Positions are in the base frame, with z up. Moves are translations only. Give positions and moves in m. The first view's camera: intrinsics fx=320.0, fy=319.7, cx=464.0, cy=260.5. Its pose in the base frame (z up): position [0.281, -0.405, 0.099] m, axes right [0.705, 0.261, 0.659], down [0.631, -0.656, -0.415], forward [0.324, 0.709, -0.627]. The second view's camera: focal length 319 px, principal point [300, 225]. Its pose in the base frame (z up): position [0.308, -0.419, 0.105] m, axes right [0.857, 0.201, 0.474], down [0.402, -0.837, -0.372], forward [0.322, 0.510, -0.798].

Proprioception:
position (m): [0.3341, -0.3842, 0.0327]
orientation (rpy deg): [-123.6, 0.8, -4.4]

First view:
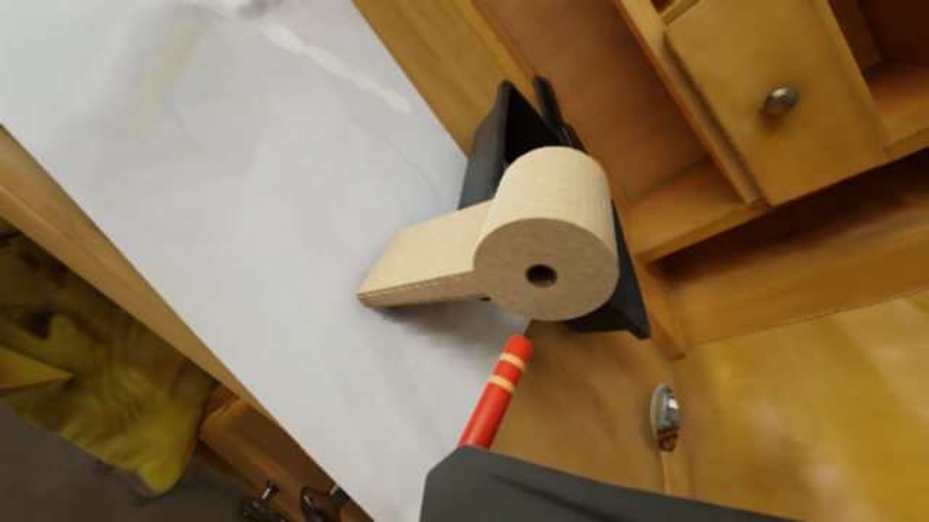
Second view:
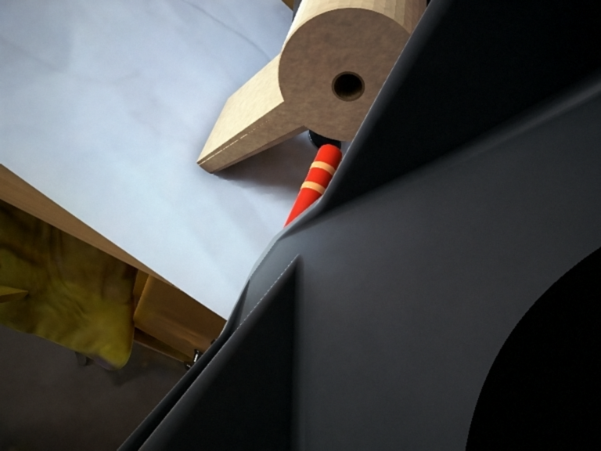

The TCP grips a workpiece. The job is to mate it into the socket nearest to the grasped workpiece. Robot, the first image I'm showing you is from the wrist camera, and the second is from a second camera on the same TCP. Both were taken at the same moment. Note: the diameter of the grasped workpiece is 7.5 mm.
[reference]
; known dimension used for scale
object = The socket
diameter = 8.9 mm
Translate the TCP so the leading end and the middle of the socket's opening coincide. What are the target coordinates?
[0.3325, -0.3613, 0.0378]
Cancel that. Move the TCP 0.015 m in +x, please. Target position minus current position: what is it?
[0.0150, 0.0000, 0.0000]
